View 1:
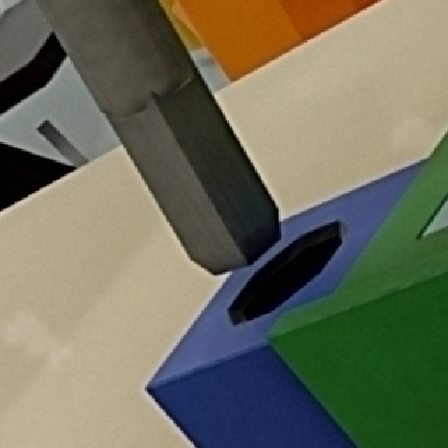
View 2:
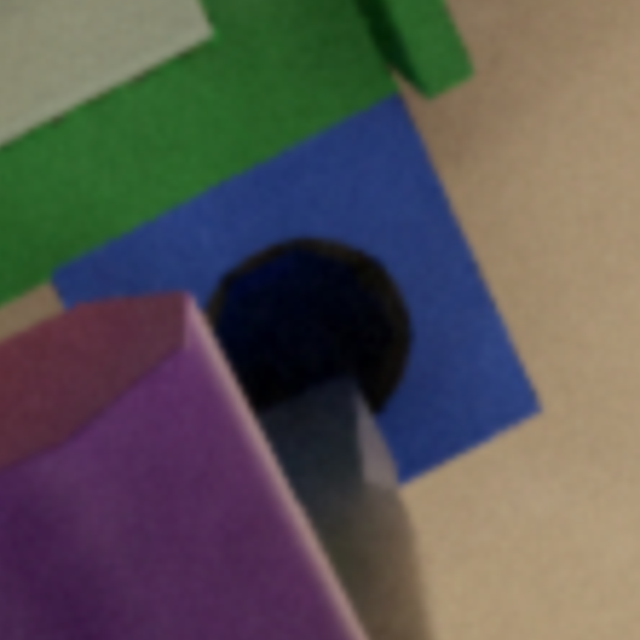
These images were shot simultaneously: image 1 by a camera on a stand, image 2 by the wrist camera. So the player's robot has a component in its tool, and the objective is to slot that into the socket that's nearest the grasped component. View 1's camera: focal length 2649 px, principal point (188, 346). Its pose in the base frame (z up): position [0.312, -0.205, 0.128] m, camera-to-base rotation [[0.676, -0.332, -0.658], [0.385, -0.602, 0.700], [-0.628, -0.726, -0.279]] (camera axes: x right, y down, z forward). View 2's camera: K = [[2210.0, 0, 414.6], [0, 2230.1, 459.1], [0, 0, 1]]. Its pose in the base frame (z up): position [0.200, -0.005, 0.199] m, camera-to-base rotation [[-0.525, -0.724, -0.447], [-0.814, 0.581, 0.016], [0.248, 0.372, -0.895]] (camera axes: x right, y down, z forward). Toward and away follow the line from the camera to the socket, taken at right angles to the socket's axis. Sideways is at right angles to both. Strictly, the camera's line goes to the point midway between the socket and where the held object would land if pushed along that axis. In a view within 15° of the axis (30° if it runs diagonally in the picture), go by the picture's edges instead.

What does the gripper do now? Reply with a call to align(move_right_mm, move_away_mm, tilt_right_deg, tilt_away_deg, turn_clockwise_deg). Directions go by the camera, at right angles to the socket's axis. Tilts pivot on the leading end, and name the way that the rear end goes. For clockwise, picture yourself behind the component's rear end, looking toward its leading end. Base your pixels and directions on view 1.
align(2.1, -5.2, -10, -3, 0)
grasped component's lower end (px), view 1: (248, 258)
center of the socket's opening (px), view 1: (287, 272)
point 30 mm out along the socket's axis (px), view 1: (105, 57)
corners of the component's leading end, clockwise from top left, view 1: (208, 281), (245, 248), (288, 235), (251, 267)
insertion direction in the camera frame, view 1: [0.63, 0.73, 0.28]
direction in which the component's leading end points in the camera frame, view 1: [0.50, 0.84, 0.23]
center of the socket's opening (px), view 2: (304, 344)
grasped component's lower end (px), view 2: (321, 427)
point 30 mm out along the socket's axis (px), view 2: (405, 506)
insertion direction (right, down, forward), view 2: [-0.25, -0.37, 0.89]
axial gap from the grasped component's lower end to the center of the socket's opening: 2.5 mm
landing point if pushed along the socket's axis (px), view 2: (314, 415)
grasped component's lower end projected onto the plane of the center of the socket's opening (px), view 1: (262, 275)
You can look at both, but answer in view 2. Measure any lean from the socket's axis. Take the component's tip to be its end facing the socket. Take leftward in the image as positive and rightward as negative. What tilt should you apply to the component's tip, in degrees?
8.9°
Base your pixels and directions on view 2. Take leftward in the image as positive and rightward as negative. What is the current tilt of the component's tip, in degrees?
-8.9°
